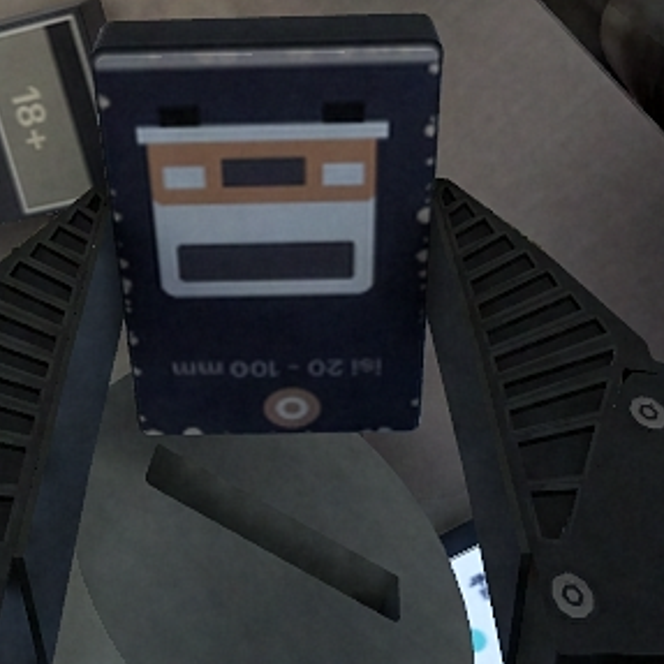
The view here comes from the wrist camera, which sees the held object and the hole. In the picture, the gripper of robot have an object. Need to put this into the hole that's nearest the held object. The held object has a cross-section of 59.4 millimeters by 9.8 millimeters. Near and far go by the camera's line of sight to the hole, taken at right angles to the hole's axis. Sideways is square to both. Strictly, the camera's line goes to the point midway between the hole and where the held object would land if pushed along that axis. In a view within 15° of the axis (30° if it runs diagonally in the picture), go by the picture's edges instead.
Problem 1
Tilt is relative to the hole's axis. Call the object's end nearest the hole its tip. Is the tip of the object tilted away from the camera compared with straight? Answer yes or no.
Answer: yes

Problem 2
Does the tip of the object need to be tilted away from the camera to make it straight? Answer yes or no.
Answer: no

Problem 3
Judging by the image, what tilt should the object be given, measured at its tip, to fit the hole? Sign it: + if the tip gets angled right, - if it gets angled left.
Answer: -19°

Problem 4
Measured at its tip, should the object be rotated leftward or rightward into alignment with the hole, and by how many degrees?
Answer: Leftward, 19°

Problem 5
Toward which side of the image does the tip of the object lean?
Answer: Right

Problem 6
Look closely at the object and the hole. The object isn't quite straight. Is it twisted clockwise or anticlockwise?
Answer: anticlockwise

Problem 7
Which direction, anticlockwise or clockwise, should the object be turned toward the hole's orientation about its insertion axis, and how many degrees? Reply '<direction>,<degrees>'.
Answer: clockwise,11

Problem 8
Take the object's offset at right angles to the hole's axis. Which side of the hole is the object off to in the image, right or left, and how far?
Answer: Left, 10.3 mm

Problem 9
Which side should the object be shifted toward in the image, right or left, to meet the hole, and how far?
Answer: Right, 10.3 mm
